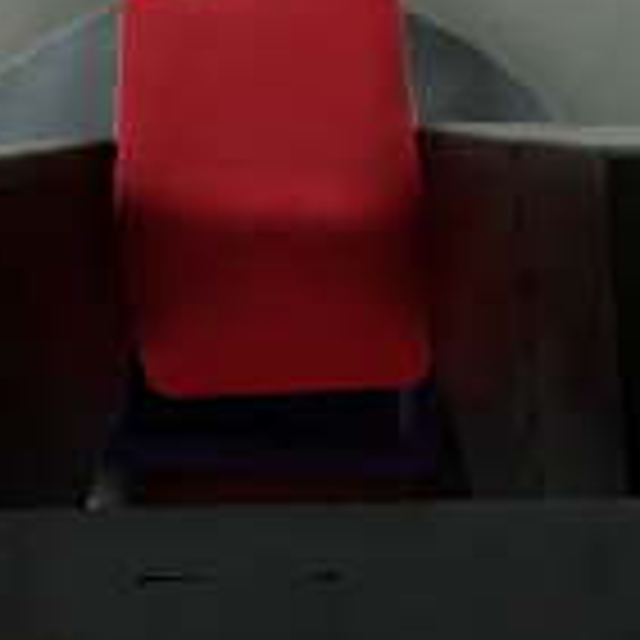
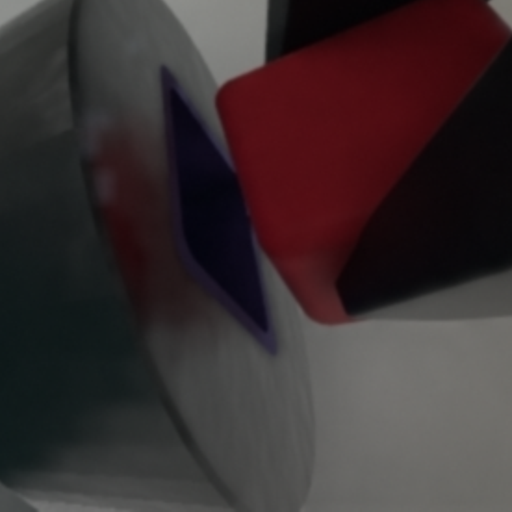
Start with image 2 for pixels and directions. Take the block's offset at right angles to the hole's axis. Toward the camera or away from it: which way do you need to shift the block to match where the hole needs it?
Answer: Away
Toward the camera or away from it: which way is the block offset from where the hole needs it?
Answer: Toward
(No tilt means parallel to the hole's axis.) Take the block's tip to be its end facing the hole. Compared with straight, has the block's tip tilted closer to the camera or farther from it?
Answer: Closer to the camera.
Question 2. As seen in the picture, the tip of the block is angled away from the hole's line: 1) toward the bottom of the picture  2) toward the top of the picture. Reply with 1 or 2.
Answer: 1
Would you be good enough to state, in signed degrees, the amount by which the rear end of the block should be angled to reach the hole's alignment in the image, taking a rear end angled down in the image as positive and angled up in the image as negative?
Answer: +2°
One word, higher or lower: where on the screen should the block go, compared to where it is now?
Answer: higher
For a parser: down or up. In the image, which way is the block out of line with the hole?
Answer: down
